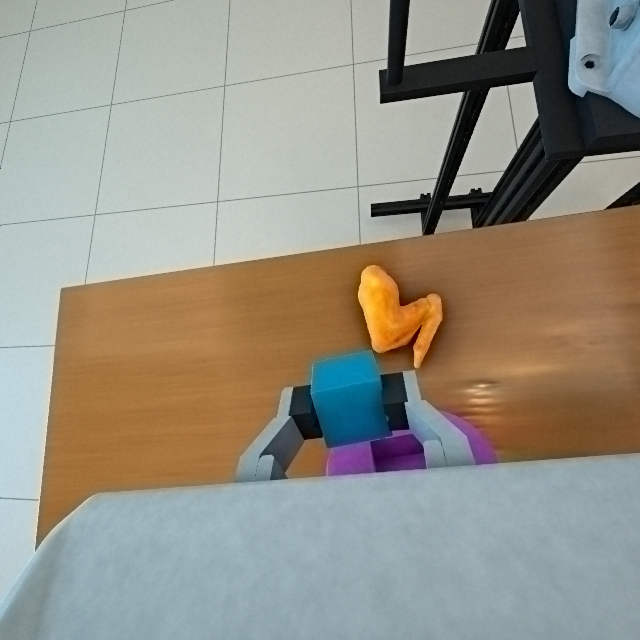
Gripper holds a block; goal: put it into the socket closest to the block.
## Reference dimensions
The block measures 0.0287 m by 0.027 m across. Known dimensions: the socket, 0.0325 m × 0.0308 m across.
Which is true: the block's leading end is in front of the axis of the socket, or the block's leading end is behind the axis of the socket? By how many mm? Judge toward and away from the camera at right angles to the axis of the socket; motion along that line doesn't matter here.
1.8 mm in front
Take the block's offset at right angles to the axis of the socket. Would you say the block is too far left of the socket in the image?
Yes
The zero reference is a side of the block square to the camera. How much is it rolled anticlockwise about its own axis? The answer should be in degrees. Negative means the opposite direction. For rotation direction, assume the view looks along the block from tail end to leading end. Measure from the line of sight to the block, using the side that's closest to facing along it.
-4
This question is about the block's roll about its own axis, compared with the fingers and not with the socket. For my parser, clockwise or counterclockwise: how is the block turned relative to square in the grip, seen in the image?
counterclockwise
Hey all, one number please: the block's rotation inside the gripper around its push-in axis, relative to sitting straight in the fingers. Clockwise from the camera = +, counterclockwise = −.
-7°
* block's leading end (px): (356, 423)
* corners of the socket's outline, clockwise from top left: (369, 441), (430, 430), (450, 477), (377, 489)
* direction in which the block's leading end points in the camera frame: [0.24, 0.91, 0.32]
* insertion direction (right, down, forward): [0.24, 0.91, 0.34]
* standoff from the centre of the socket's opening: 26.9 mm
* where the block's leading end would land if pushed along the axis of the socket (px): (368, 467)
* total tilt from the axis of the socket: 1°
